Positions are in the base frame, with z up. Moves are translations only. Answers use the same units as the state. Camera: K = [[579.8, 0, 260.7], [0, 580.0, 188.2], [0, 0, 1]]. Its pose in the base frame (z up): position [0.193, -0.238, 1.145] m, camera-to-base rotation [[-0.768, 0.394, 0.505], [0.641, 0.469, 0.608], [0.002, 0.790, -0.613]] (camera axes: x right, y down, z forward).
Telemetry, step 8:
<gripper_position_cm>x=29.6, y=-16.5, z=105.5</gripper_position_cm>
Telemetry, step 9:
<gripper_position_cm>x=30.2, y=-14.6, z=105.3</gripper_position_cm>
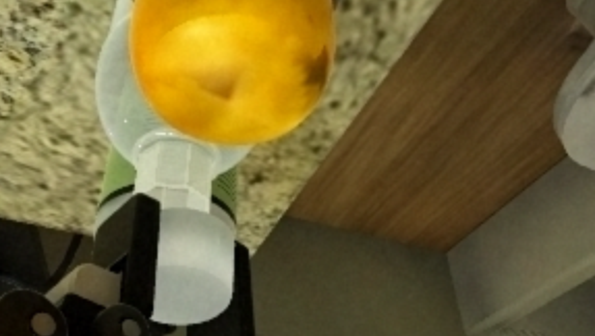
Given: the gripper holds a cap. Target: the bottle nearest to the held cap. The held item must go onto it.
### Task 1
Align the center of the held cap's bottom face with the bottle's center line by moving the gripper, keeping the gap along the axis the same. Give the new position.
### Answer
x=30.6, y=-14.8, z=105.3
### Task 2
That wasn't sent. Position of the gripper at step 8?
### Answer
x=29.6, y=-16.5, z=105.5
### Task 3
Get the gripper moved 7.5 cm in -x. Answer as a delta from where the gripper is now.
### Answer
x=-7.5, y=0.0, z=0.0
